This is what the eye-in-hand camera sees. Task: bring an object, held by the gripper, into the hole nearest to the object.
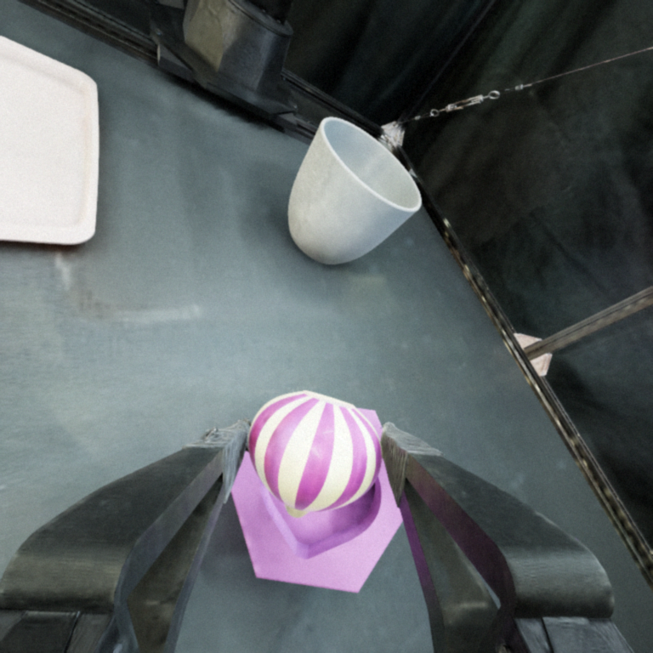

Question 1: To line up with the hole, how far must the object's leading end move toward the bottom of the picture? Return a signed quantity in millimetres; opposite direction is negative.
22.3

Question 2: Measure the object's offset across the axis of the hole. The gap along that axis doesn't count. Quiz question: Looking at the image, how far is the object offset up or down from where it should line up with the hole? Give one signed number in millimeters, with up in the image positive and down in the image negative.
+22.3 mm

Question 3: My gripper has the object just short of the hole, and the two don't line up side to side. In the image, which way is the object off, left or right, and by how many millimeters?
Left, 2.6 mm

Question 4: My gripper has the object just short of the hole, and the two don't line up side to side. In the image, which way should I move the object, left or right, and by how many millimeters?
Right, 2.6 mm

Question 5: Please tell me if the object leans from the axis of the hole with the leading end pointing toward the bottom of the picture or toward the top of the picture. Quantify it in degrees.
11 degrees up

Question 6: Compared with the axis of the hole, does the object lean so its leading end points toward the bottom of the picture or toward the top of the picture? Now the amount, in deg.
11 degrees up
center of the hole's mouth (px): (319, 488)
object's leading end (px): (314, 445)
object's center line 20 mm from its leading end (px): (315, 461)
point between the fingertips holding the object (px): (316, 429)
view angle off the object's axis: 16 degrees
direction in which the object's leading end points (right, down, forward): [-0.06, 0.09, 0.99]

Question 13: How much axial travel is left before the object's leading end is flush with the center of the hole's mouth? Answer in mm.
Hard to tell from nearly end-on: about 25 to 43 mm. A look from the side would help.
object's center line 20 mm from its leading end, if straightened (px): (313, 450)
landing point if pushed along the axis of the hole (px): (314, 441)
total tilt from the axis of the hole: 11 degrees
